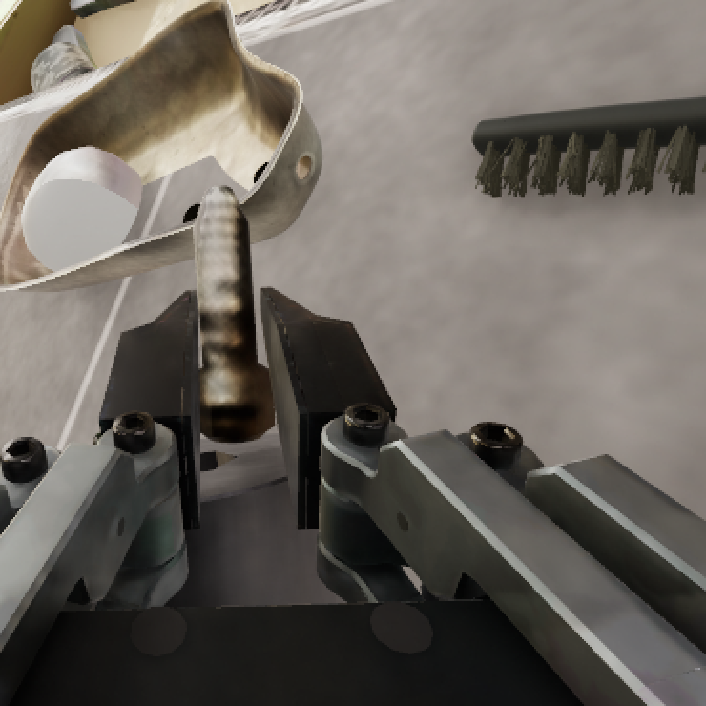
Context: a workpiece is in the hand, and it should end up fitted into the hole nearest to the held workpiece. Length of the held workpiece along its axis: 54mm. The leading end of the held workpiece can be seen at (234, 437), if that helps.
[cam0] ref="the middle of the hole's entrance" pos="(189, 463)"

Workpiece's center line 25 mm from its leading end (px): (227, 324)
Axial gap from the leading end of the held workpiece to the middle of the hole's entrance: 4.3 mm
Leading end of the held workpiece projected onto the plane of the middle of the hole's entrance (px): (237, 457)

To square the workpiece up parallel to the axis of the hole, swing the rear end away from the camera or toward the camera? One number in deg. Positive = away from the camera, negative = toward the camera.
4.8

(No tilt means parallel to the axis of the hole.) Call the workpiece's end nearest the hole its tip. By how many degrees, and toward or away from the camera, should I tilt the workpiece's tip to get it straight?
4.8 degrees, toward the camera.

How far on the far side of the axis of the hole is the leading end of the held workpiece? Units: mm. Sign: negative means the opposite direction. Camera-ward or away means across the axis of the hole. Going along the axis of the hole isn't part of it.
-1.3

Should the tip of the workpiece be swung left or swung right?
It should be swung right.

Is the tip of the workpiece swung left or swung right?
It's swung left.
